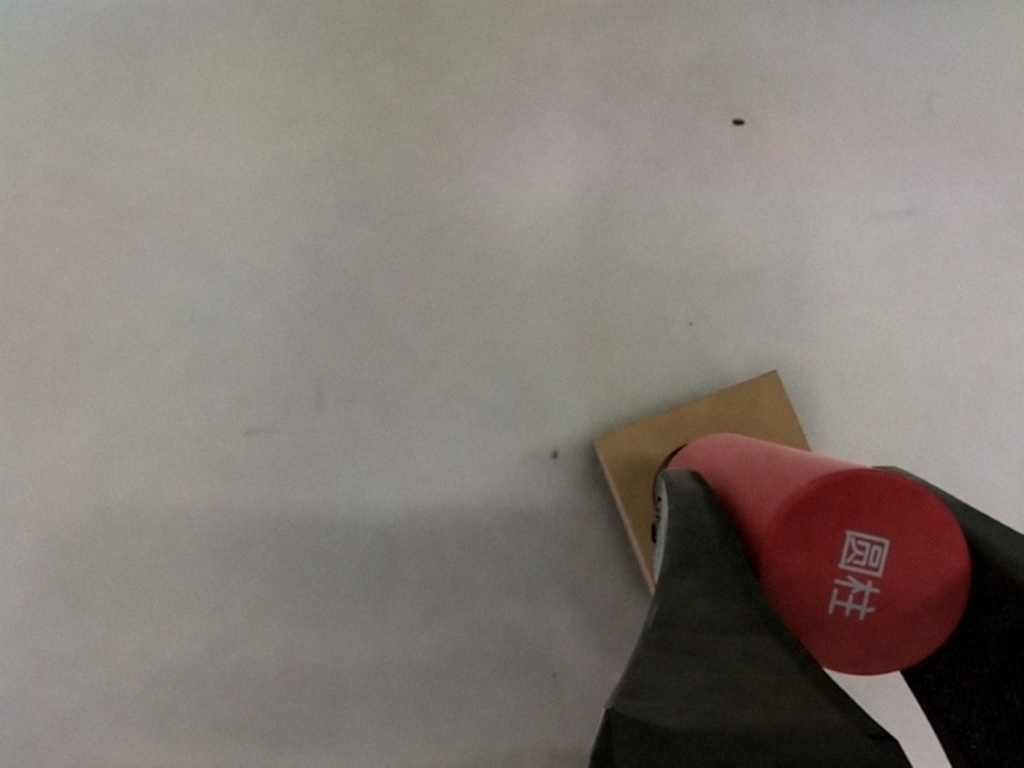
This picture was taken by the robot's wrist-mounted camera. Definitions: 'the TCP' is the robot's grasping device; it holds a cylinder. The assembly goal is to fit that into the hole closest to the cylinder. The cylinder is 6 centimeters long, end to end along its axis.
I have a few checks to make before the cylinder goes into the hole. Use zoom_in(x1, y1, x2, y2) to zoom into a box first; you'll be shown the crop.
zoom_in(540, 290, 930, 680)
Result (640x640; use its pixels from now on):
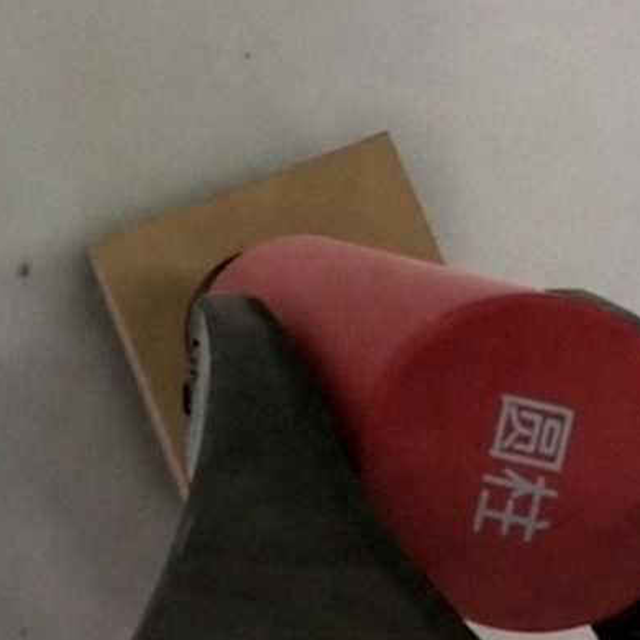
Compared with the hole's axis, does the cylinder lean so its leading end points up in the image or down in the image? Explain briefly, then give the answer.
Leading end at [301, 337]
50 mm back along its center line: [461, 437]
If it were straight, that would be at [425, 374]
The difference has a component of 63.5 px down in the image
At about 11.04 px/mm, that's 63.5 / 11.04 = 5.8 mm
Its back end leans asin(5.8 / 50) = 7° that way, so its leading end points up in the image
Final answer: up
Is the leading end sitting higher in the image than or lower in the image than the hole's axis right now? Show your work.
Leading end at [301, 337], hole at [278, 336]
Gap along the axis ≈ 27.9 mm
Pushed straight in, it lands at [263, 325]
Its miss has a component of 10.6 px up in the image
Scale that way ≈ 6.17 px/mm
Offset = 10.6 / 6.17 = 1.7 mm
Final answer: higher
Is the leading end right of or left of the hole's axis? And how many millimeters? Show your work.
Leading end at [301, 337], hole at [278, 336]
Gap along the axis ≈ 27.9 mm
Pushed straight in, it lands at [263, 325]
Its miss has a component of 14.8 px left
Scale that way ≈ 6.23 px/mm
Offset = 14.8 / 6.23 = 2.4 mm
Final answer: left, 2.4 mm
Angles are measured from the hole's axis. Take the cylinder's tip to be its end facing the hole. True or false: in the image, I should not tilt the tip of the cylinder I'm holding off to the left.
True
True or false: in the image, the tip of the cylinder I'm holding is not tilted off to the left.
False
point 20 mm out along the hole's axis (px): [306, 345]
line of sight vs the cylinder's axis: 19°
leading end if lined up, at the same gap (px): [319, 349]
